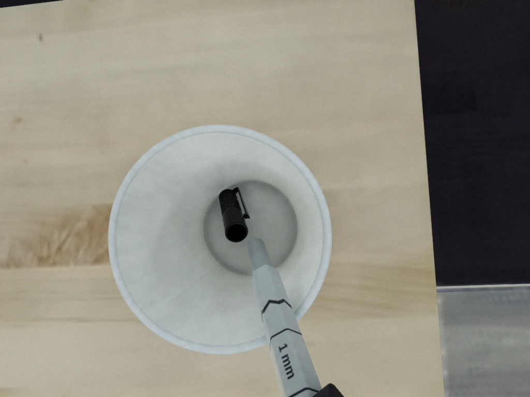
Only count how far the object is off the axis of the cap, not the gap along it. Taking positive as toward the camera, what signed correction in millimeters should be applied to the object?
-2.4 mm
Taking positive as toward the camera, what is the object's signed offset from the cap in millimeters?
+2.4 mm
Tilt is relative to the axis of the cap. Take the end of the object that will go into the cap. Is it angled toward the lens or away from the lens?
Away from the lens
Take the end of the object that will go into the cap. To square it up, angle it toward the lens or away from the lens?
Toward the lens
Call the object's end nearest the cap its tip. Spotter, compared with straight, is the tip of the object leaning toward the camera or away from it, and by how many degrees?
Away from the camera, 4°
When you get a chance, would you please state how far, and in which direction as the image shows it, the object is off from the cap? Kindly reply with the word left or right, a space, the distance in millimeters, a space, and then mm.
right 7.2 mm
